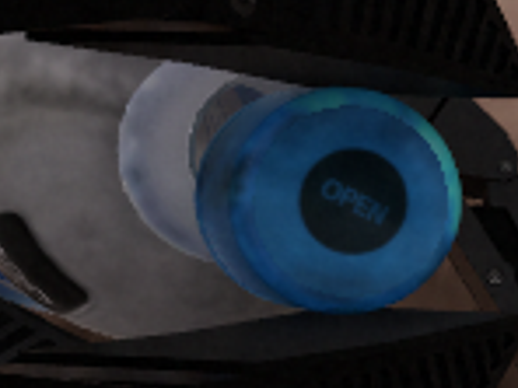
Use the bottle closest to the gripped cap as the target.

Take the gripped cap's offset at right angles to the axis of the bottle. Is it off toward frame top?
No
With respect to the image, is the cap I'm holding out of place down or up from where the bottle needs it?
down
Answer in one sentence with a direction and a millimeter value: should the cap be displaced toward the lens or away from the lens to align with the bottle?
It should be displaced 3.5 mm toward the lens.
